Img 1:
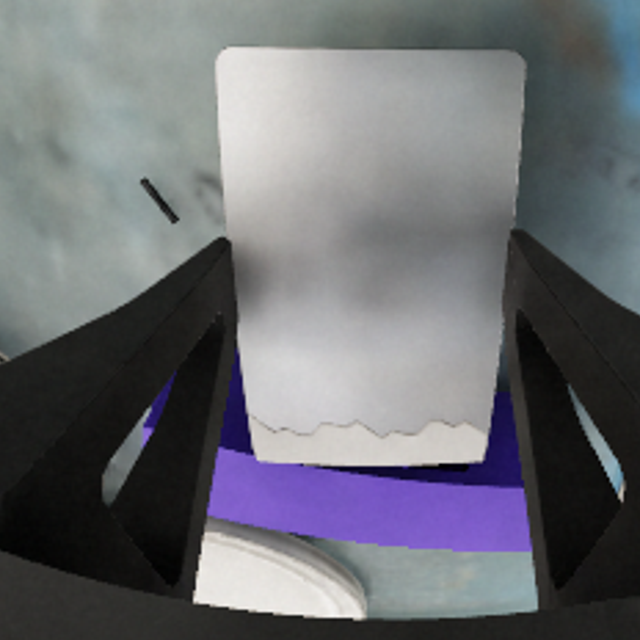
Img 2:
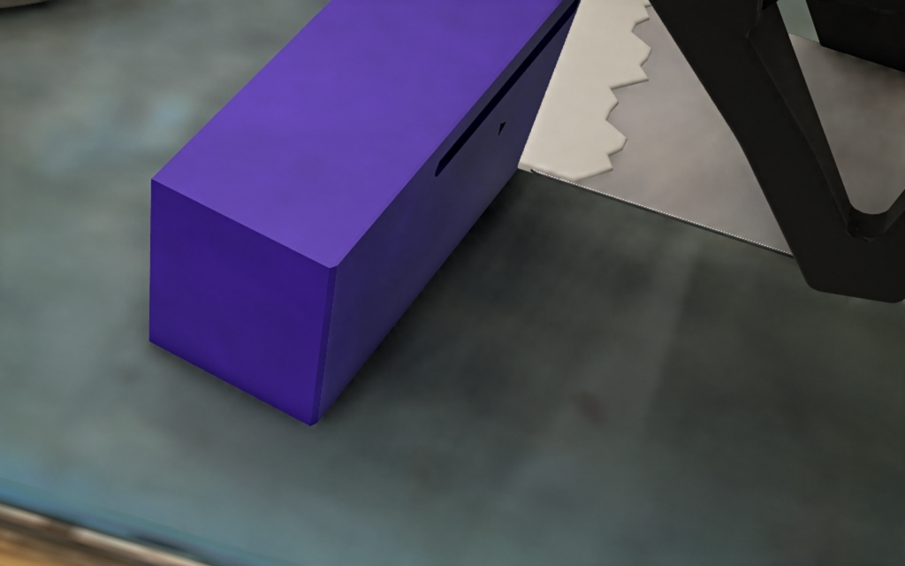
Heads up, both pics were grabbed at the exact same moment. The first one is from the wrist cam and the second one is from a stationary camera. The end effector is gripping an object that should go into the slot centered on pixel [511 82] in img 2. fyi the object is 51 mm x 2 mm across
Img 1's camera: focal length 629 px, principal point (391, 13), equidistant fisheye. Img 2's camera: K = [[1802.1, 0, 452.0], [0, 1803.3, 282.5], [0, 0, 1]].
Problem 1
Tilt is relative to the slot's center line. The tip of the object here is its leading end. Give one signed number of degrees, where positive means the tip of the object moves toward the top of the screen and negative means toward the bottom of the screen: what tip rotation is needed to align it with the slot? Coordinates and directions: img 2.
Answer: 7
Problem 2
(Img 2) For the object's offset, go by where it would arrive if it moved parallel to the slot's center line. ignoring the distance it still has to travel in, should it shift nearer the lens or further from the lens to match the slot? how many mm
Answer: further from the lens, 5.5 mm
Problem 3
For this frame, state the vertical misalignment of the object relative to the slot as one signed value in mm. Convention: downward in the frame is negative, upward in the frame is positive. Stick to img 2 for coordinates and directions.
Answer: +5.8 mm
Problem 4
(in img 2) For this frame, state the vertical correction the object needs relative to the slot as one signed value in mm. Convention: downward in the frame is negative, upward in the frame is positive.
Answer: -5.8 mm
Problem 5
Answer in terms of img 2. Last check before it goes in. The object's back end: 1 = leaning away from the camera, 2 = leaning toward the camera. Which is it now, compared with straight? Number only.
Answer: 1
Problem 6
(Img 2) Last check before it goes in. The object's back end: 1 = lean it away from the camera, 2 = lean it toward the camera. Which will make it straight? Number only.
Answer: 2
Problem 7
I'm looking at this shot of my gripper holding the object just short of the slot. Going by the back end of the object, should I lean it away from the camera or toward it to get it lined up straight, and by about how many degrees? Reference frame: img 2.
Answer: Toward the camera, 11°
